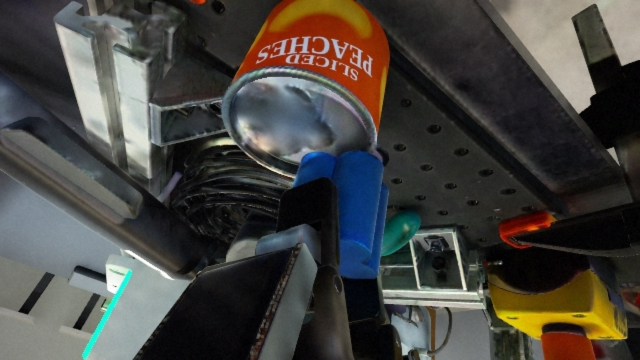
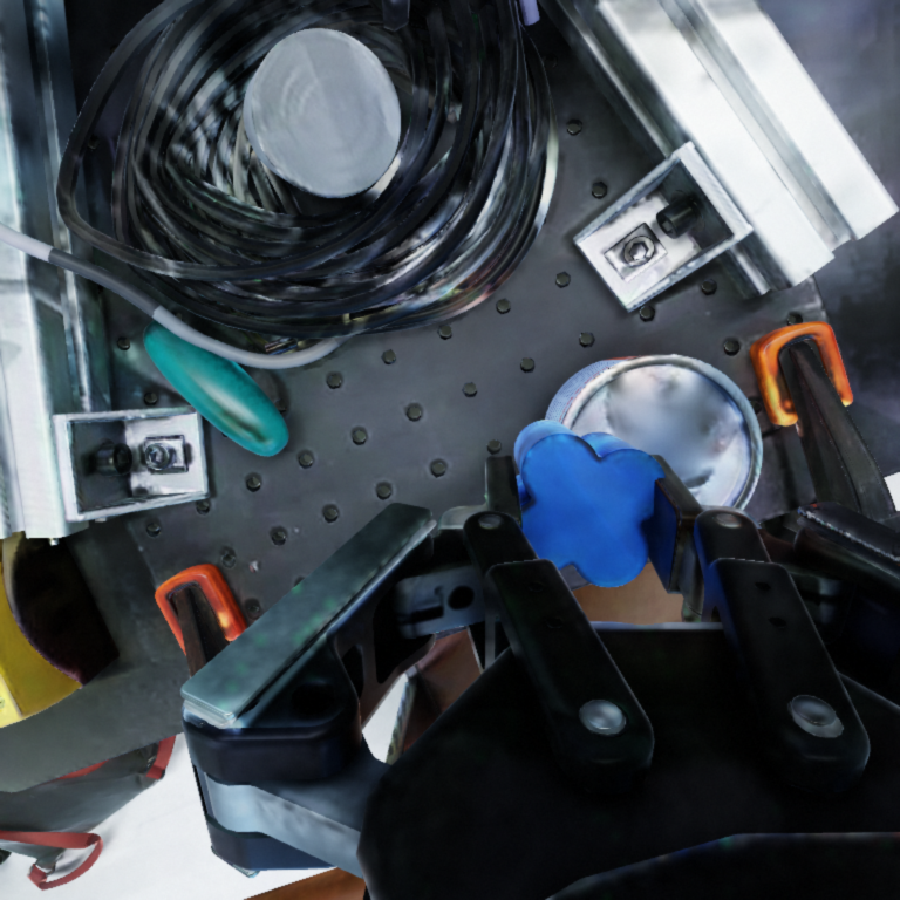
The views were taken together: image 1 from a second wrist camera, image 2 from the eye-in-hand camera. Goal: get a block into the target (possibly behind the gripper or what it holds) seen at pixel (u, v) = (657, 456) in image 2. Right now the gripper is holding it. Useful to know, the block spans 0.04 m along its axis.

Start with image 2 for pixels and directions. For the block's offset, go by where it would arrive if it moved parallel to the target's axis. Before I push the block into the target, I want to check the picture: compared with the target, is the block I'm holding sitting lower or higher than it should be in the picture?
lower
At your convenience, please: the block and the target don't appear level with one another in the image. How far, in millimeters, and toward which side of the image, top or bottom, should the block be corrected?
Toward the top, 8.3 mm
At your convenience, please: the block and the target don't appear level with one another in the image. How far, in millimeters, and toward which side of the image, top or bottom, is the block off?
Toward the bottom, 8.3 mm
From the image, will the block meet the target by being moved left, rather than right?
No
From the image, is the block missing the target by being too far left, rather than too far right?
Yes
